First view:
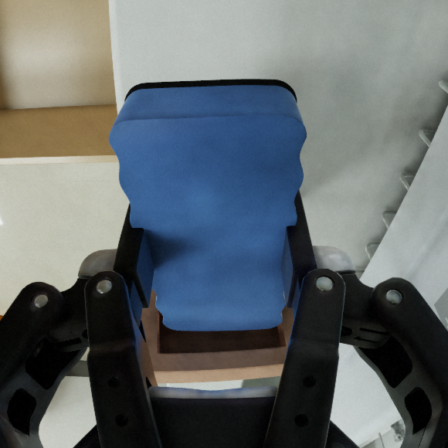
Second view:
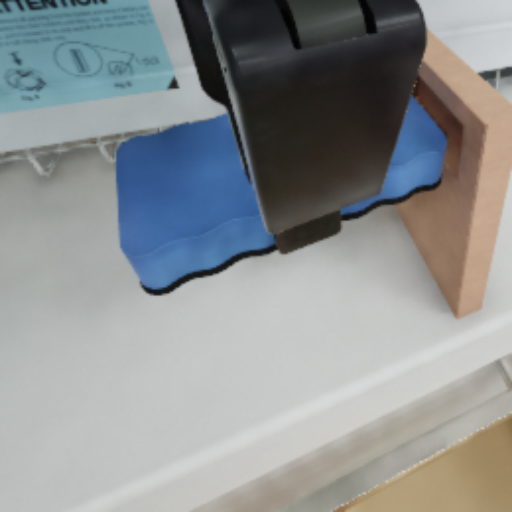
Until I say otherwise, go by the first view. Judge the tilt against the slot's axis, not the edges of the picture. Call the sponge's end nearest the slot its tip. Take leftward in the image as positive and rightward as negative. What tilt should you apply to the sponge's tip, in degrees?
4°

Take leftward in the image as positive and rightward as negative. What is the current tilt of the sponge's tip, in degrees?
-4°

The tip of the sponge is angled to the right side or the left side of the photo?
It is angled to the right side.

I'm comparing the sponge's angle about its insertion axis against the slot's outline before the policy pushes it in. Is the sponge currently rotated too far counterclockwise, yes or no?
No.

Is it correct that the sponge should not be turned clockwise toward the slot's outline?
Yes

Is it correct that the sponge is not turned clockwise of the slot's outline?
No

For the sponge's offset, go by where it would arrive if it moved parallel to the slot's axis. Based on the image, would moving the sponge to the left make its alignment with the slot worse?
No

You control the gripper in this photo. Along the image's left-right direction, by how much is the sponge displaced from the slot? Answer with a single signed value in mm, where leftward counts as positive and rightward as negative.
-1.2 mm

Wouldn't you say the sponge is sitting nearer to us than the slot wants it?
No

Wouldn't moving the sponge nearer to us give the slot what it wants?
Yes

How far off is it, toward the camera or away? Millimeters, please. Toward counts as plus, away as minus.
-7.0 mm
